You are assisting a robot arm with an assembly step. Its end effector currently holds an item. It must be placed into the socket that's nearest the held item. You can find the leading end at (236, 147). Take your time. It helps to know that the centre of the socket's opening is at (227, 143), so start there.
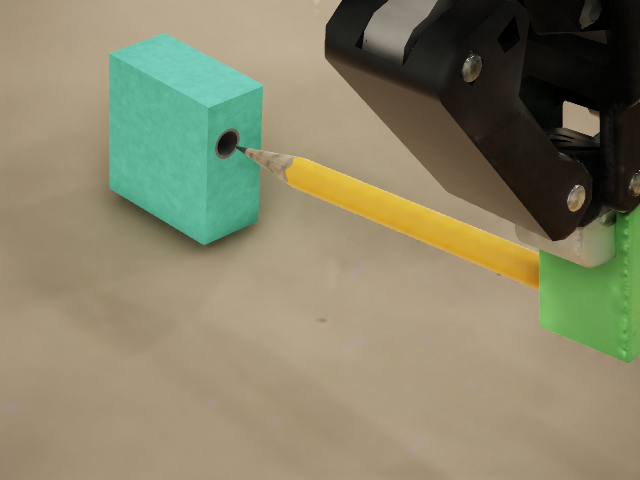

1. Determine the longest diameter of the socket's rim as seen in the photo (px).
27 px
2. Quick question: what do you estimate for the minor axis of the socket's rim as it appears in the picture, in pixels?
17 px
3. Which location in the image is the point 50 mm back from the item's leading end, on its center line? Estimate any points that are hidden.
(394, 212)
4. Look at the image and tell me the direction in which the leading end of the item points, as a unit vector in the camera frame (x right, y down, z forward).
[-0.72, -0.31, 0.62]
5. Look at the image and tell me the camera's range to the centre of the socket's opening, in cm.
52.5 cm
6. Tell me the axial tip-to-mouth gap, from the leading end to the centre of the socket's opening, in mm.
2.9 mm
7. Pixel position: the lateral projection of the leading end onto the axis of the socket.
(235, 148)
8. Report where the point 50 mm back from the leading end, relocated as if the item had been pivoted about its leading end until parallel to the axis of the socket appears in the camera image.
(388, 231)
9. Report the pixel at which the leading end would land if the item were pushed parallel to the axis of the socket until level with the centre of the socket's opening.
(228, 142)
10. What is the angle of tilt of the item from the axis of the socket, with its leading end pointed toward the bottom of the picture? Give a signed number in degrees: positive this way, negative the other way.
5.0
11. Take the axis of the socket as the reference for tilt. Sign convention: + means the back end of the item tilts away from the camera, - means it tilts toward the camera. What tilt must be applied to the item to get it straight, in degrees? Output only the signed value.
+1.8
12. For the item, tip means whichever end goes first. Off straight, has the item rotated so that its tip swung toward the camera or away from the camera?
Away from the camera
